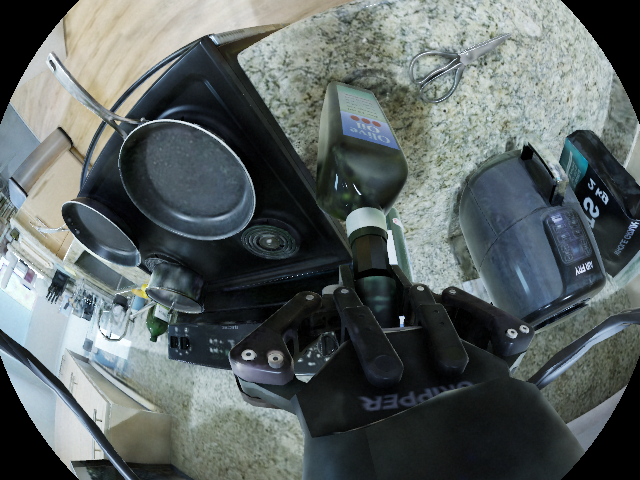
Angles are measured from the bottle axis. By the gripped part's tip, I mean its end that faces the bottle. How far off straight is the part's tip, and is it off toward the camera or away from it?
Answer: 4.0°, toward the camera
